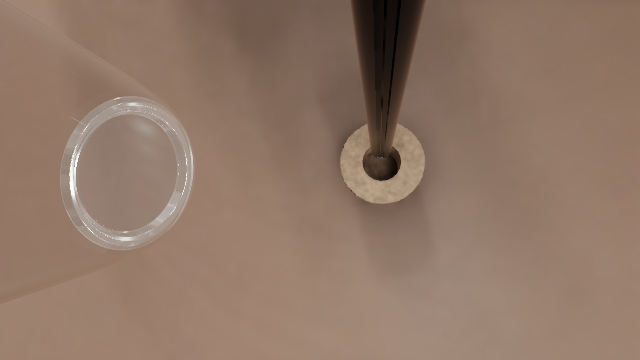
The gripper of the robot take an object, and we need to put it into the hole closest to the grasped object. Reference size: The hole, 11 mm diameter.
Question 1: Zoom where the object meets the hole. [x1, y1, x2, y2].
[330, 90, 450, 210]
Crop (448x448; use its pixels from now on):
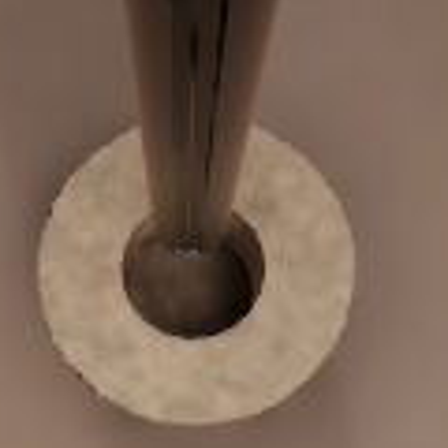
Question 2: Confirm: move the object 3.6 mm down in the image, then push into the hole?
Yes. It's already straight, so go ahead.
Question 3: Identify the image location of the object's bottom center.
(190, 220)
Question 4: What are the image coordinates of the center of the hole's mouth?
(192, 268)
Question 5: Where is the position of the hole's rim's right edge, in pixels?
(265, 266)
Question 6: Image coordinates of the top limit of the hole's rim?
(191, 198)
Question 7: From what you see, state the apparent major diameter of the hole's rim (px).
144
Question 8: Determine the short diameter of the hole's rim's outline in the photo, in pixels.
139
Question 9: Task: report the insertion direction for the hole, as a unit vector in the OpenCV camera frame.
[0.19, 0.07, 0.98]
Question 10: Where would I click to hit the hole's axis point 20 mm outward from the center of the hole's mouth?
(195, 227)
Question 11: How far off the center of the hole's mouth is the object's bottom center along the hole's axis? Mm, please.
Hard to tell when looking along the axis: about 0 to 4 mm. A look from the side would help.
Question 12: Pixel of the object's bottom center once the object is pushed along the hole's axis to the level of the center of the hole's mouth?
(190, 222)
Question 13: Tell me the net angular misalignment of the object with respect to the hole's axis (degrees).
1
